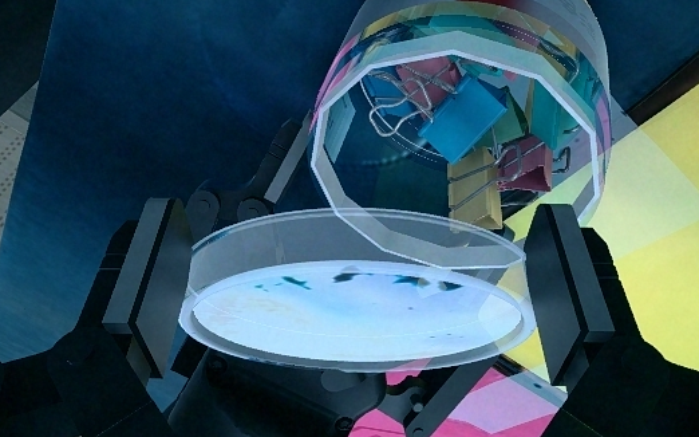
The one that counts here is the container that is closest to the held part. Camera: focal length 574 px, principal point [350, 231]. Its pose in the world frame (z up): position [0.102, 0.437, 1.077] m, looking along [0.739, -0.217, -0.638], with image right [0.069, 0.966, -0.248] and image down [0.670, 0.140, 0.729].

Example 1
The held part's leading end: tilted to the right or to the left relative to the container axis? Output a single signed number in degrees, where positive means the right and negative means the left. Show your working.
Leading end at [357, 289]
10 mm back along its center line: [356, 321]
If it were straight, that would be at [348, 316]
The difference has a component of 8.4 px to the right
At about 3.43 px/mm, that's 8.4 / 3.43 = 2.4 mm
Its rear end leans asin(2.4 / 10) = 14° that way, so its leading end points to the left
Final answer: -14
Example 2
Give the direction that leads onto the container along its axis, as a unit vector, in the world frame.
[0.00, 0.00, -1.00]
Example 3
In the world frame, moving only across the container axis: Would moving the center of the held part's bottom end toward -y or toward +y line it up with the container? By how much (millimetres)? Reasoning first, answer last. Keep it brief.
Move to the right ≈ 18.9 mm, along [0.17, 0.99, 0.00]
Move further from the camera ≈ -11.1 mm, along [0.99, -0.17, 0.00]
y: 18.9 × 0.99 + -11.1 × -0.17 = 20.6 mm
Final answer: 20.6 mm +y
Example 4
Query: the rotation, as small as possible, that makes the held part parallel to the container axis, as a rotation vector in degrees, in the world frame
[12, -16, 0]
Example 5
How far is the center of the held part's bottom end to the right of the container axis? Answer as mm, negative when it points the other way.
-18.9
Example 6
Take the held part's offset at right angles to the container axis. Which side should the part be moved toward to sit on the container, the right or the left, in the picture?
right
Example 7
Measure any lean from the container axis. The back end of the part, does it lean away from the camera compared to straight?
Yes
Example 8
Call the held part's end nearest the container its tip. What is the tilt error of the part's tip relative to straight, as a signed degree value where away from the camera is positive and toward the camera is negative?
-14°
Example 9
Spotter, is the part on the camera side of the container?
No
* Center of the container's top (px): [447, 179]
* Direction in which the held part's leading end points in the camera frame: [0.02, -0.90, 0.44]
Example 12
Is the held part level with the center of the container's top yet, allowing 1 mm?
No
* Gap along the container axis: 44.6 mm
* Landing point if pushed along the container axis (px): [387, 188]
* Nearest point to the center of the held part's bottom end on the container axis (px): [425, 284]
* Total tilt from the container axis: 20°
